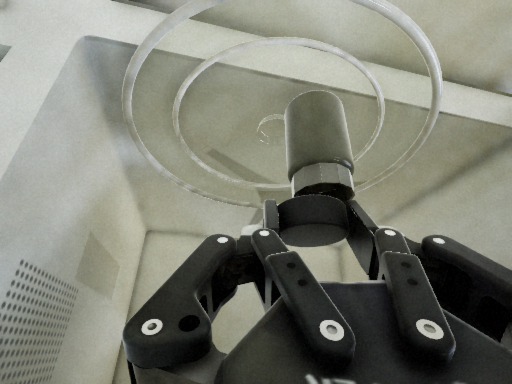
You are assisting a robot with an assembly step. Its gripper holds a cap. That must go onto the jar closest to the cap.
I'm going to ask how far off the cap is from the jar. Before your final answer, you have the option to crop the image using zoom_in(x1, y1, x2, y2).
zoom_in(210, 100, 370, 260)
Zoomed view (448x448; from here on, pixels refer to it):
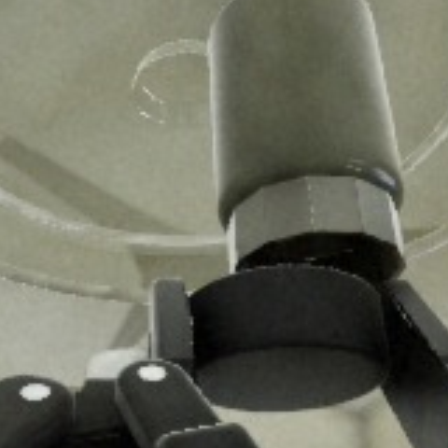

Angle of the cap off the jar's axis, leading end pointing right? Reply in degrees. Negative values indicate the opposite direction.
-0.2

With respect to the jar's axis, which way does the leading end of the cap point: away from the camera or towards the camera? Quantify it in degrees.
0.8° towards

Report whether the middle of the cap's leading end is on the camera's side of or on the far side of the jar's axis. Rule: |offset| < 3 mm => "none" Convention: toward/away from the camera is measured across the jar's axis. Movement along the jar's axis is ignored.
none

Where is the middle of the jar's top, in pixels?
(316, 274)

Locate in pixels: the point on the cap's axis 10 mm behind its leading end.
(281, 351)

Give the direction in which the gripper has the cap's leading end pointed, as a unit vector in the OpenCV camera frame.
[0.01, -0.88, 0.48]

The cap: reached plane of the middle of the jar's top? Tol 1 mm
No

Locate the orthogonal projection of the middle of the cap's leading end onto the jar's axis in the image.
(319, 300)

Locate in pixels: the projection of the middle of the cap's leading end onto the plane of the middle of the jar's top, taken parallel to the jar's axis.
(274, 282)

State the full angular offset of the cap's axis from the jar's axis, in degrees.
0.8
